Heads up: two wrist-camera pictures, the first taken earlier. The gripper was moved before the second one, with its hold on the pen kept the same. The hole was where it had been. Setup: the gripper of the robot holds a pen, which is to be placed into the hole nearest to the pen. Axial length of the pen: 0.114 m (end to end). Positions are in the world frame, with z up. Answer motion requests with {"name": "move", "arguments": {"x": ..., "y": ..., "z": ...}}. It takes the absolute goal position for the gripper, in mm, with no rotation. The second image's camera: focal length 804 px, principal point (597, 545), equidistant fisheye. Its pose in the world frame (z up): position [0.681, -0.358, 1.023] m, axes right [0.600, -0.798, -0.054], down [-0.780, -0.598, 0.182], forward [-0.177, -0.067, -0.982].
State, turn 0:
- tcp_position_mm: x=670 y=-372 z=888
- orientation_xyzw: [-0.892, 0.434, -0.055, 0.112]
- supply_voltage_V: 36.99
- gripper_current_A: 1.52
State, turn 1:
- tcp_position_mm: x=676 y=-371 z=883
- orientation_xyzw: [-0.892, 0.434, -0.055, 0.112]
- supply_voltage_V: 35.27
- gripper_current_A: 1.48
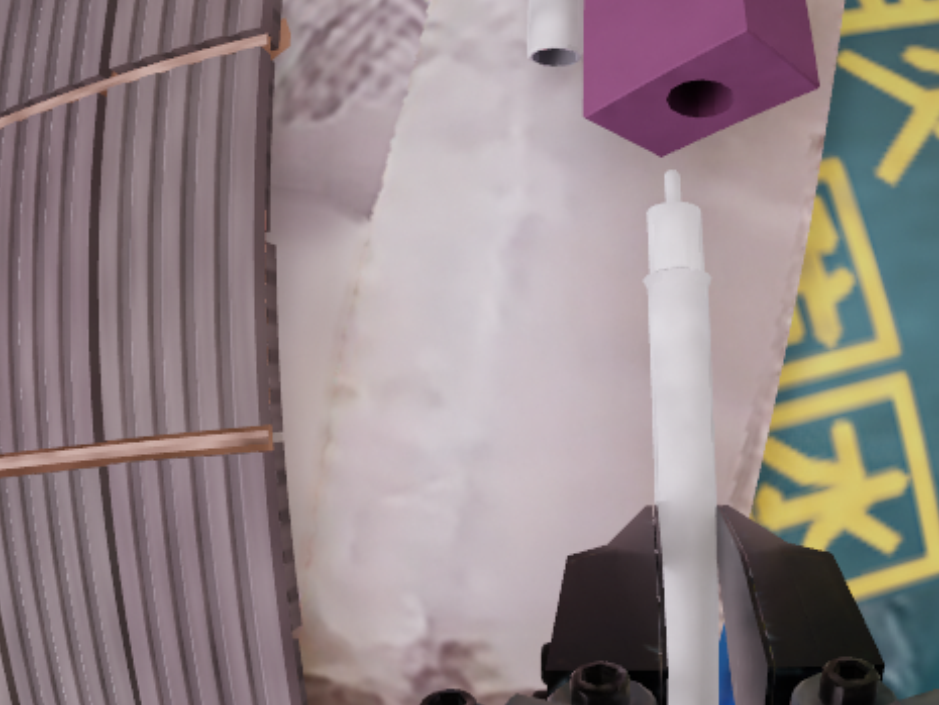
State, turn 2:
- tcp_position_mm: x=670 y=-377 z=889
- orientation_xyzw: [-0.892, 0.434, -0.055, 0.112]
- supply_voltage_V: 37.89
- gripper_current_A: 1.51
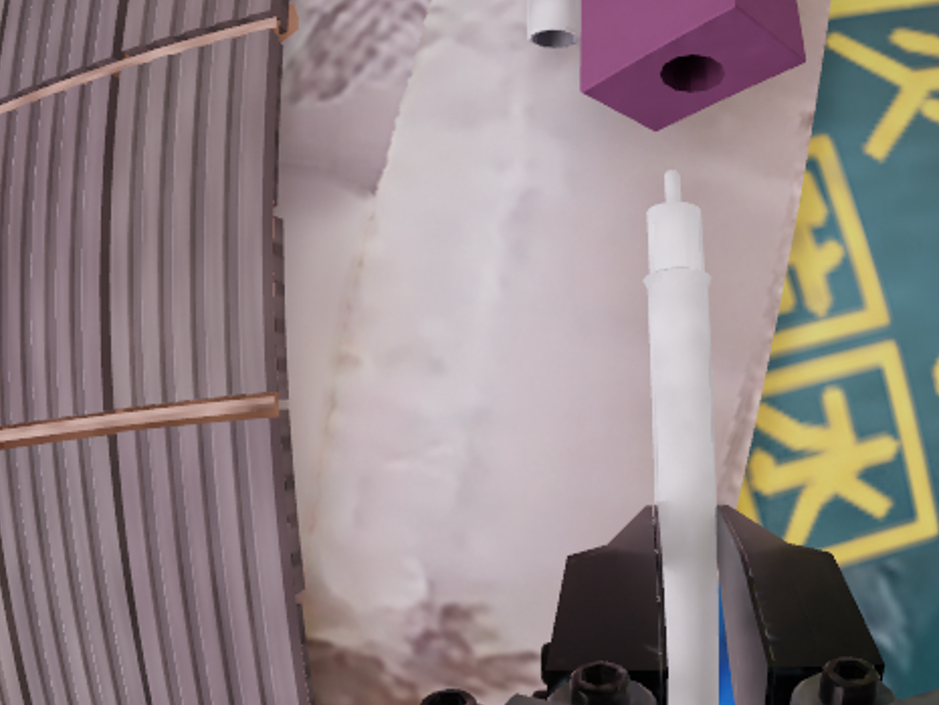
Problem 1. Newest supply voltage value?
37.89 V
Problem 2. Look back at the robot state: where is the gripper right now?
x=670 y=-377 z=889
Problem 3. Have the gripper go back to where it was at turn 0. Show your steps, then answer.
Now at x=670 y=-377 z=889
Move by x=0 y=5 z=-1
x: 670 + 0 = 670
y: -377 + 5 = -372
z: 889 - 1 = 888
Answer: {"name": "move", "arguments": {"x": 670, "y": -372, "z": 888}}
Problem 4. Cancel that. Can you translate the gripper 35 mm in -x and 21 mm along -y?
{"name": "move", "arguments": {"x": 635, "y": -398, "z": 889}}
